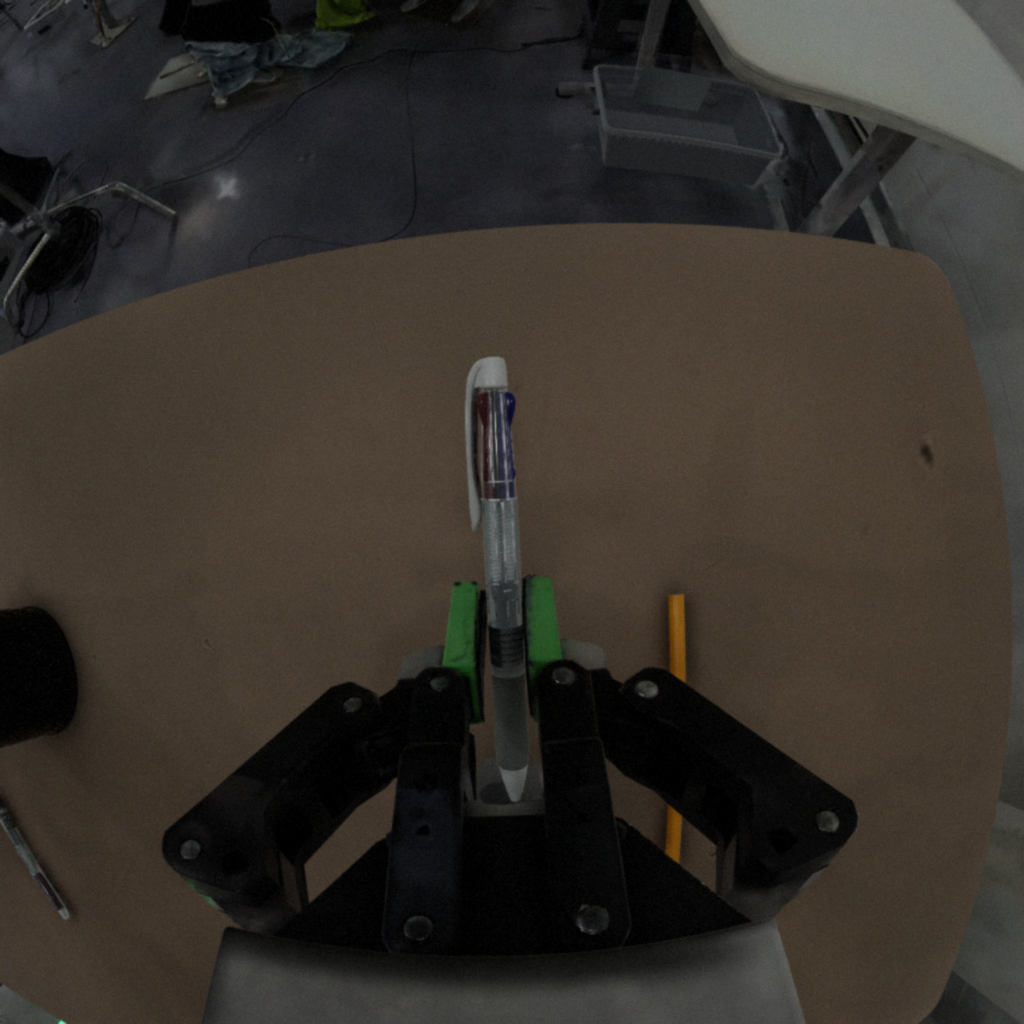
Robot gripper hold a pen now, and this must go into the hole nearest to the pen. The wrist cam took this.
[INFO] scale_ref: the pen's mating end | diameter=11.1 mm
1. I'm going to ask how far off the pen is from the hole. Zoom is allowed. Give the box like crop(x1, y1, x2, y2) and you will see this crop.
crop(430, 690, 590, 850)
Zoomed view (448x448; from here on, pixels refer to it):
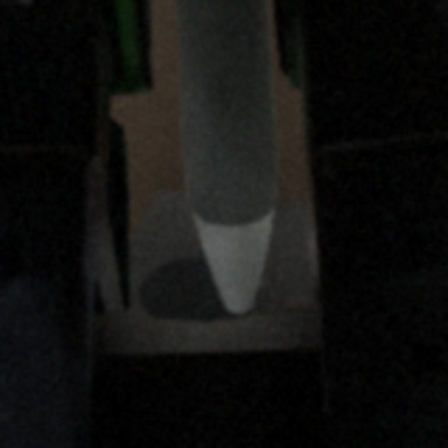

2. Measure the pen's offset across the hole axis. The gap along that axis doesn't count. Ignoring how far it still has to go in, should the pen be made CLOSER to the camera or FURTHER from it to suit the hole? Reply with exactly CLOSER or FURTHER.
FURTHER

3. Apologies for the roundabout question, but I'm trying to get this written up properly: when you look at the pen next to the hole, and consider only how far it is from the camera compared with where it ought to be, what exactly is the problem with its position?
It's too close to the camera

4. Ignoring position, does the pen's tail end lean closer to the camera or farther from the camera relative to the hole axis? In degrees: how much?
1° closer

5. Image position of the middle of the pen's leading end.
(239, 306)

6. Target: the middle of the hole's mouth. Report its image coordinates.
(201, 291)

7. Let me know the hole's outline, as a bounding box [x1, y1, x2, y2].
[138, 256, 264, 328]

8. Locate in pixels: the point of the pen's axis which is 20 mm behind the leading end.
(231, 176)

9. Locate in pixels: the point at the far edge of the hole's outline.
(199, 256)

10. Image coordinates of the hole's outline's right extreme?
(265, 286)

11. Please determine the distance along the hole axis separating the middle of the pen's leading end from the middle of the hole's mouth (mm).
0

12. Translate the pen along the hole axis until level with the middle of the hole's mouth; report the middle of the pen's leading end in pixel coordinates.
(239, 308)
